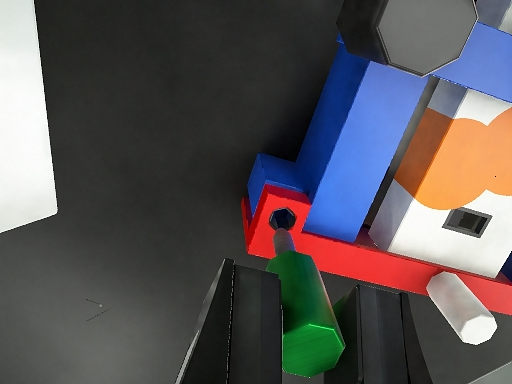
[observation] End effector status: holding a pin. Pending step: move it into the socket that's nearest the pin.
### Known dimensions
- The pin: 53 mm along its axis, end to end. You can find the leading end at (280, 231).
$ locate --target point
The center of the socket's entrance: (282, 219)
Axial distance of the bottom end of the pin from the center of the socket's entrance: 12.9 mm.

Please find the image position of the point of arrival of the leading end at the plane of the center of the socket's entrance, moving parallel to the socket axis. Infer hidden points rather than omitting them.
(275, 213)
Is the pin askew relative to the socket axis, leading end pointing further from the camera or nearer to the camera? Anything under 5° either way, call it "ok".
ok
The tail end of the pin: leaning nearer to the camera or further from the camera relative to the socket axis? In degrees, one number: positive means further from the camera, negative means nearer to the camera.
-0.8
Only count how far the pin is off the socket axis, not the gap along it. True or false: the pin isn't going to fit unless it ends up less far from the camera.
False
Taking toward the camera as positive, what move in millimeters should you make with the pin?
-3.0 mm
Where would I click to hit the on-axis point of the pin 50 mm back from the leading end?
(307, 342)
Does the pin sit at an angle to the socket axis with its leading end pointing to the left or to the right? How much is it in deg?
Right, 1.1°
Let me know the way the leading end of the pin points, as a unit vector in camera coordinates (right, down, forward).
[-0.06, -0.38, 0.92]
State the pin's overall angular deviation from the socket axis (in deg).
1.3°
